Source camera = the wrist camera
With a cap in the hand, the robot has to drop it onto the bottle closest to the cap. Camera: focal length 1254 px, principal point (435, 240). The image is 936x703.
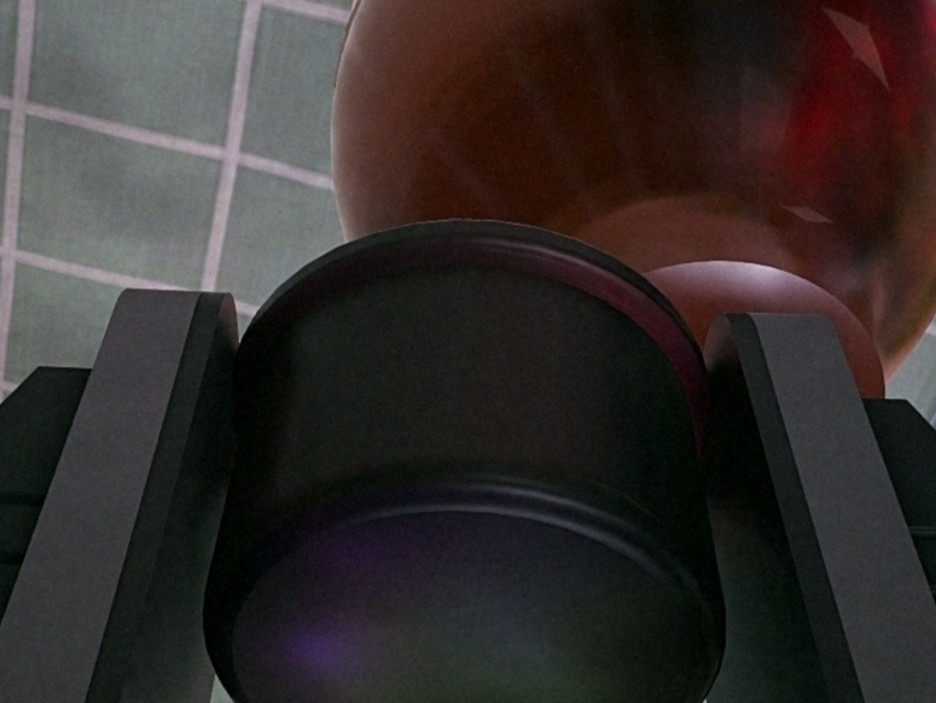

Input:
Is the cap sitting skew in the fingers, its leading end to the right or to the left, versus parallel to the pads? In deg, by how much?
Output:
1 deg right

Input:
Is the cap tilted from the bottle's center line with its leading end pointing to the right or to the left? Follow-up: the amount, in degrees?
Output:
1 deg right

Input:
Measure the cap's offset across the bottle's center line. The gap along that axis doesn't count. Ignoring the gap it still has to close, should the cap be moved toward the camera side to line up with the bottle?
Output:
No

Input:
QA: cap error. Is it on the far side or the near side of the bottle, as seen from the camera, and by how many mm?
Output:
Near side, 4.9 mm

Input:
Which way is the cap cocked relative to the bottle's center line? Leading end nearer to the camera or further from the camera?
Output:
nearer

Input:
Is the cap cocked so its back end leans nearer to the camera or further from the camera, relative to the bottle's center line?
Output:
further

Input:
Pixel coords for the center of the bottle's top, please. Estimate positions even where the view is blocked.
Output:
(702, 414)

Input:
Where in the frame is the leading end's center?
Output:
(468, 410)

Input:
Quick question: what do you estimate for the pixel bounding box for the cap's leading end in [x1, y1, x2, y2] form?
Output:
[233, 216, 707, 565]

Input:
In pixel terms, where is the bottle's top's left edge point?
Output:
(522, 430)

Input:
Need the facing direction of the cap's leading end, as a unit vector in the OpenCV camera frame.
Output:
[0.04, -0.59, 0.81]

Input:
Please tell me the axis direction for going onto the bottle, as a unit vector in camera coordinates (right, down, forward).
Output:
[0.04, -0.50, 0.86]

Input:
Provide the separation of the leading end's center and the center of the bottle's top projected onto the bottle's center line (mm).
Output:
3.4

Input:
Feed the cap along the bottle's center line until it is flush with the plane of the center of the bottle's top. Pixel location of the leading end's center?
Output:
(469, 381)

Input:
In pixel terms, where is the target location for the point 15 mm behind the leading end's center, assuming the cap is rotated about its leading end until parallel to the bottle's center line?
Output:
(464, 564)
